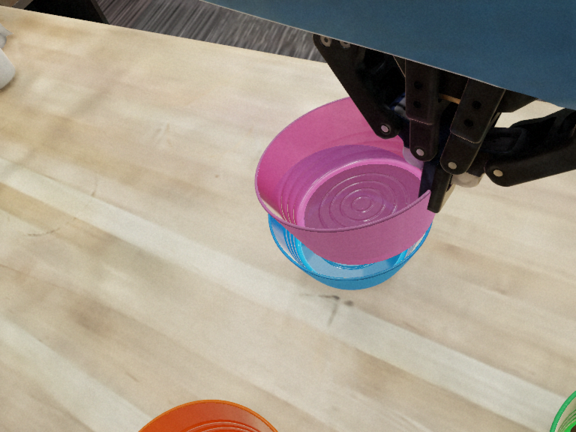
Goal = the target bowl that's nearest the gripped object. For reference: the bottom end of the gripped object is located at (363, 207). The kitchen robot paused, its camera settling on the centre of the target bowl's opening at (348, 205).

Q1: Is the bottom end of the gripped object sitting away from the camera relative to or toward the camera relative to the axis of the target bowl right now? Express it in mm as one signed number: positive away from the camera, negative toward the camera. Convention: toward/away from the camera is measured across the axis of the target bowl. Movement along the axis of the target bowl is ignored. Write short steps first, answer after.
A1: Lower end at (363, 207), target bowl at (348, 205)
Gap along the axis ≈ 13.9 mm
Pushed straight in, it lands at (364, 218)
Its miss has a component of 14.8 px toward the camera
Scale that way ≈ 1.16 px/mm
Offset = 14.8 / 1.16 = 12.8 mm
=> -12.8

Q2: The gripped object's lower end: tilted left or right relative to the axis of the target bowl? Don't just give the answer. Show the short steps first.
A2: Lower end at (363, 207)
50 mm back along its center line: (346, 152)
If it were straight, that would be at (361, 158)
The difference has a component of 14.2 px left
At about 1.73 px/mm, that's 14.2 / 1.73 = 8.2 mm
Its rear end leans asin(8.2 / 50) = 9° that way, so its lower end points right
=> Right

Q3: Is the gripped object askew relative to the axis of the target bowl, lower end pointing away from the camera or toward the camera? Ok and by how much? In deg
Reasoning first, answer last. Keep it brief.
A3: Lower end at (363, 207)
50 mm back along its center line: (346, 152)
If it were straight, that would be at (361, 158)
The difference has a component of 9.0 px away from the camera
At about 1.28 px/mm, that's 9.0 / 1.28 = 7.0 mm
Its rear end leans asin(7.0 / 50) = 8° that way, so its lower end points toward the camera
=> Toward, 8°

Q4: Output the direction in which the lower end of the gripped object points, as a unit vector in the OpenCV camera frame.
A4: [0.33, 0.64, 0.69]
